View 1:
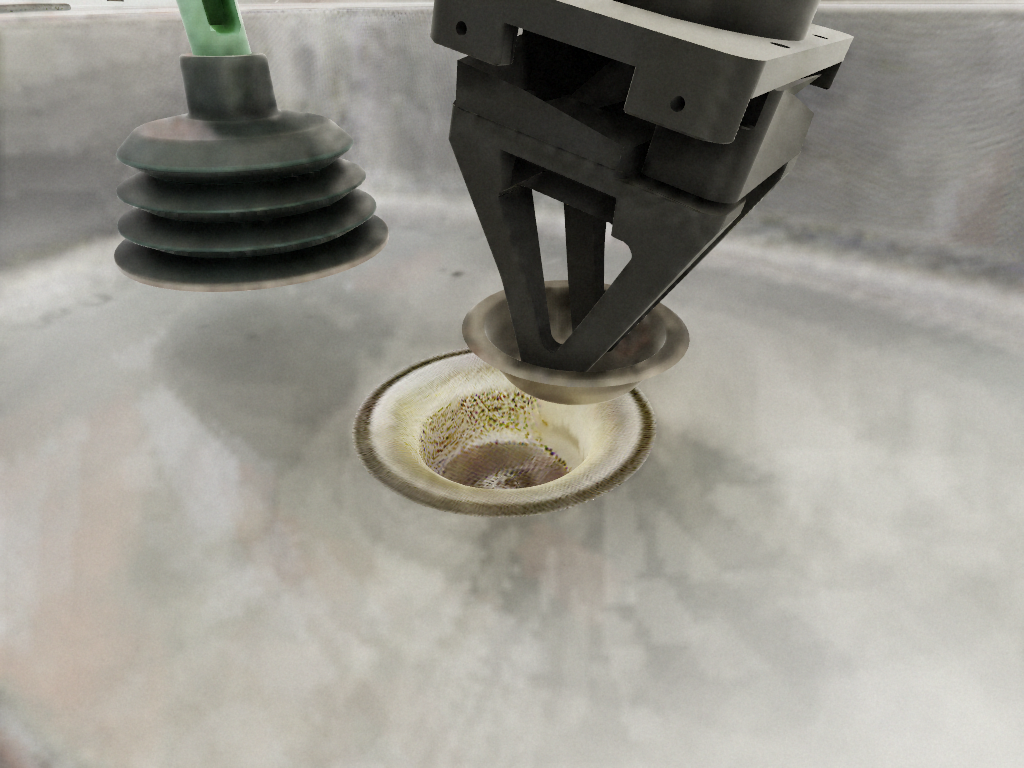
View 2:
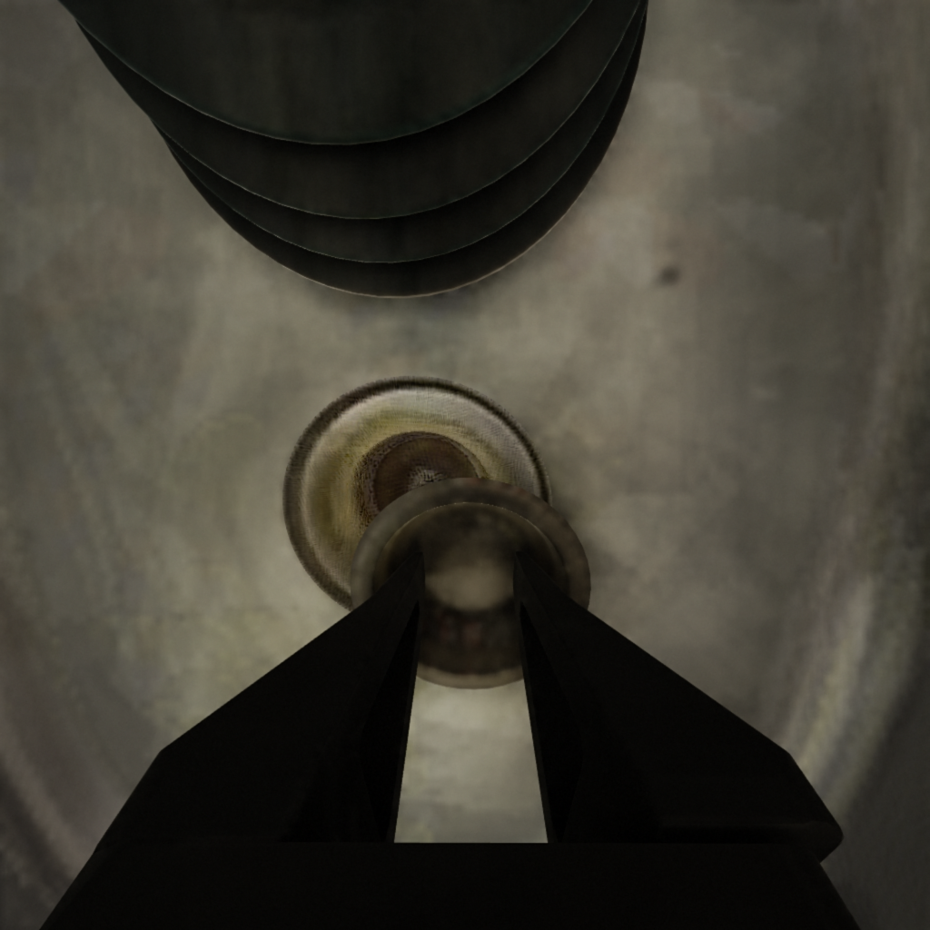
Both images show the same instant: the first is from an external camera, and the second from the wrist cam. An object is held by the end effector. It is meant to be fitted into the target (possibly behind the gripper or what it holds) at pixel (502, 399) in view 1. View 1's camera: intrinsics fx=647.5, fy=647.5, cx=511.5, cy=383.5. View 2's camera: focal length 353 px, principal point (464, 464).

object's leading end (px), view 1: (571, 372)
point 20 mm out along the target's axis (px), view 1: (500, 343)
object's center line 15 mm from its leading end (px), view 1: (574, 331)
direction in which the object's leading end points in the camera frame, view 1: [-0.01, 0.84, 0.54]
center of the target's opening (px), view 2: (408, 522)
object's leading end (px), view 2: (470, 562)
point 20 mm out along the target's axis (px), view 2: (395, 549)
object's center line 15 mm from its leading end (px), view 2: (469, 589)
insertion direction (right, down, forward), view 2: [0.02, -0.22, 0.98]
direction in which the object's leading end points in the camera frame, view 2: [0.03, -0.25, 0.97]
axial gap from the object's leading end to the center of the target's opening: 3.3 mm
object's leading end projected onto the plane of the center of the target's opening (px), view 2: (470, 558)
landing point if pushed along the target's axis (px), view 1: (570, 381)
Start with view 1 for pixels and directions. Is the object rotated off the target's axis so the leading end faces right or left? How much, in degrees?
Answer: left, 1°
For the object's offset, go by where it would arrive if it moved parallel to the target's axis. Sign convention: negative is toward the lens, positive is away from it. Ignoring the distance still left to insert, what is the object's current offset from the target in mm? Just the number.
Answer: 11.6
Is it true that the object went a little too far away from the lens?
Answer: Yes
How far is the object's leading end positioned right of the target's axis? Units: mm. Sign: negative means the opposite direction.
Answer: 21.8
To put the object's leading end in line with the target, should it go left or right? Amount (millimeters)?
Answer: left, 21.8 mm
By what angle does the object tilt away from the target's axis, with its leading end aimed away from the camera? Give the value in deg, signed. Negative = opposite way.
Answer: 1
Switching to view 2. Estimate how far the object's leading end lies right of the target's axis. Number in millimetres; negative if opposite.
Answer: 23.3
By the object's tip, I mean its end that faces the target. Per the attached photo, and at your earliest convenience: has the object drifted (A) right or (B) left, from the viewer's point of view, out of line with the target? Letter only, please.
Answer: A
